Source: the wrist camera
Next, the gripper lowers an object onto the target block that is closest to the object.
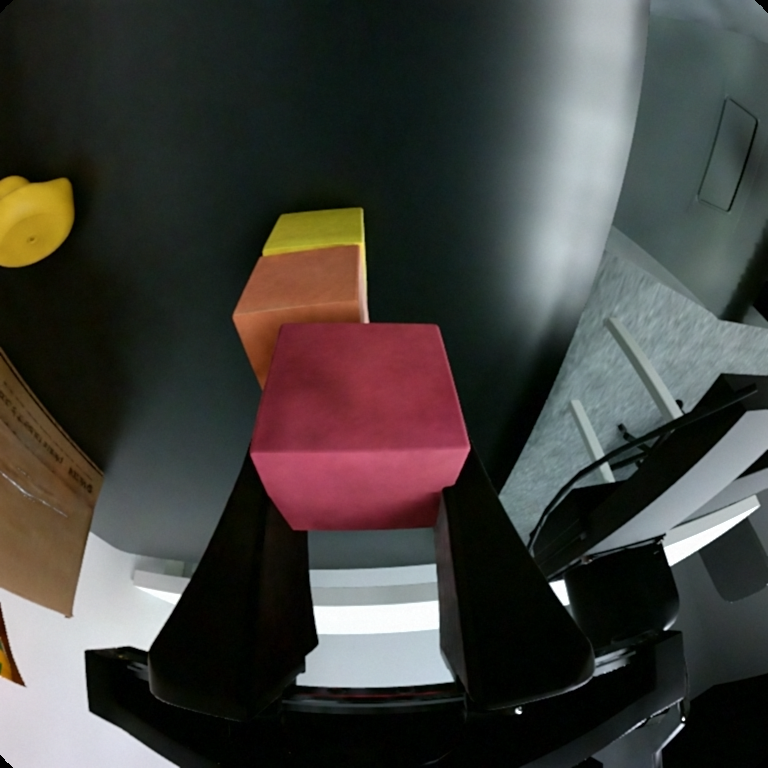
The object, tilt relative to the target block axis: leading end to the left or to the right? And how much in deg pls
0.5° right
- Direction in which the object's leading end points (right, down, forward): [-0.05, -0.72, 0.69]
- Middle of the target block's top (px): (305, 357)
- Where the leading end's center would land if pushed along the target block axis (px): (358, 347)
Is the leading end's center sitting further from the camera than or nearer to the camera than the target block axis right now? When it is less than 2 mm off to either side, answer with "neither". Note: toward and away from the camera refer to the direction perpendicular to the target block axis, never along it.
Nearer
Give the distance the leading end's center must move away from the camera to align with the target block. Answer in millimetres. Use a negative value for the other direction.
5.5
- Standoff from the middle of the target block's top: 11.1 mm
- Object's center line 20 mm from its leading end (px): (358, 439)
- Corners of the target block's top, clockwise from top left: (229, 315), (359, 300), (371, 393), (266, 402)
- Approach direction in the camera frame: [-0.05, -0.73, 0.68]
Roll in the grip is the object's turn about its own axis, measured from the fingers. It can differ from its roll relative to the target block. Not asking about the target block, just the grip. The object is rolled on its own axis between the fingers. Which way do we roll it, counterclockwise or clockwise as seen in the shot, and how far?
Counterclockwise, 6.6°
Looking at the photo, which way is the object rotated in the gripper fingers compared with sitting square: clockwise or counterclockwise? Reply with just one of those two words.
clockwise
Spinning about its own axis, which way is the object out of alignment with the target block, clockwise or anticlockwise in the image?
It's out clockwise.
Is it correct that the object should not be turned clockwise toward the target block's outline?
Yes
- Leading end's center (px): (358, 375)
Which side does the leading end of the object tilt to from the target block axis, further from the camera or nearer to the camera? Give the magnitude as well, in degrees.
0.2° further
